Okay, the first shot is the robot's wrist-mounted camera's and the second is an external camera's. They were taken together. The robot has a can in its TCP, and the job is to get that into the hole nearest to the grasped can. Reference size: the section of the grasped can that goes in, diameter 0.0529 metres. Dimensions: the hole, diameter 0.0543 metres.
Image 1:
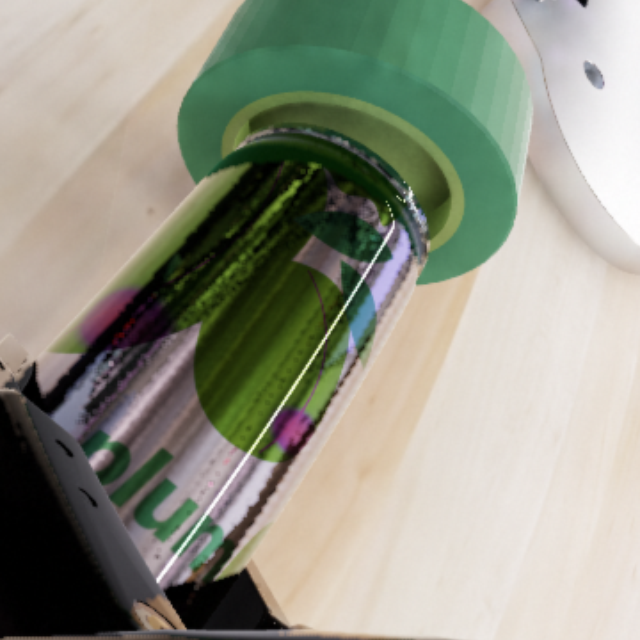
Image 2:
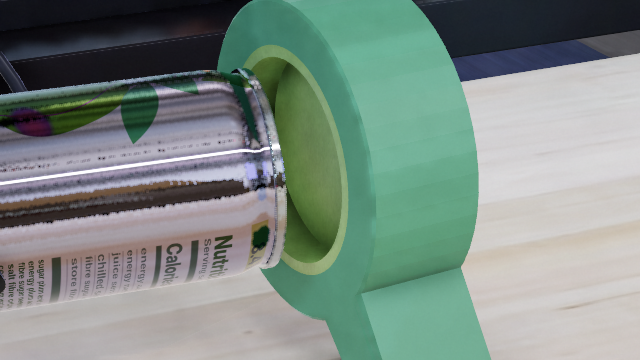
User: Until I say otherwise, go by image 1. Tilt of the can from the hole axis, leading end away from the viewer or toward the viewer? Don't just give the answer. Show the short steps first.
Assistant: If it were straight, the can would be seen about 55° from end-on
It's seen about 51° from end-on
Its back end leans 55 - 51 = 4° toward the viewer, so its leading end points away from the viewer
So: away
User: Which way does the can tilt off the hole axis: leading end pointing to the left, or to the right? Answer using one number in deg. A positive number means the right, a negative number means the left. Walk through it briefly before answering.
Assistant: Leading end at (326, 213)
50 mm back along its center line: (209, 373)
If it were straight, that would be at (248, 403)
The difference has a component of 47.4 px to the left
At about 5.09 px/mm, that's 47.4 / 5.09 = 9.3 mm
Its back end leans asin(9.3 / 50) = 11° that way, so its leading end points to the right
So: 11
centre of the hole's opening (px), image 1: (339, 185)
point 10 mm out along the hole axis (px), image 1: (326, 218)
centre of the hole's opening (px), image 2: (288, 160)
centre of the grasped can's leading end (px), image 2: (258, 167)
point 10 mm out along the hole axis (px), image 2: (254, 168)
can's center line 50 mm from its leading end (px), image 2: (65, 194)
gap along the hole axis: 8.7 mm
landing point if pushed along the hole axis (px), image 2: (287, 161)
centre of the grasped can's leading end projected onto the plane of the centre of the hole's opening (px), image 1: (337, 185)
